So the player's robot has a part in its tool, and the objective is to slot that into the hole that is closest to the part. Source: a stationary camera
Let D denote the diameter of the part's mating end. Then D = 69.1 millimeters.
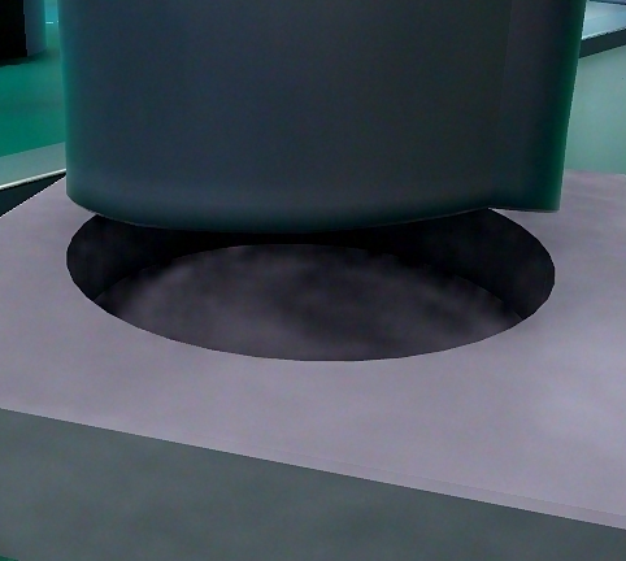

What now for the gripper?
Tilt the part's top 11° toward the viewer, pivoting on its bottom. Shift the part 0.7 mm toward the viewer. Then slide it straight in.
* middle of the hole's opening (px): [307, 244]
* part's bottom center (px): [308, 201]
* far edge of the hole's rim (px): [310, 172]
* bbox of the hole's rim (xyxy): [66, 172, 554, 360]
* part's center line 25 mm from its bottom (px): [315, 22]
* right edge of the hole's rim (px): [549, 254]
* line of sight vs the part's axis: 81°
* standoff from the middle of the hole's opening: 6.5 mm
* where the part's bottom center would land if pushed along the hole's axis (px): [306, 242]
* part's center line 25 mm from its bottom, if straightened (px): [315, 25]
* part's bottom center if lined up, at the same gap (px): [308, 203]
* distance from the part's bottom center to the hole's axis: 0.7 mm
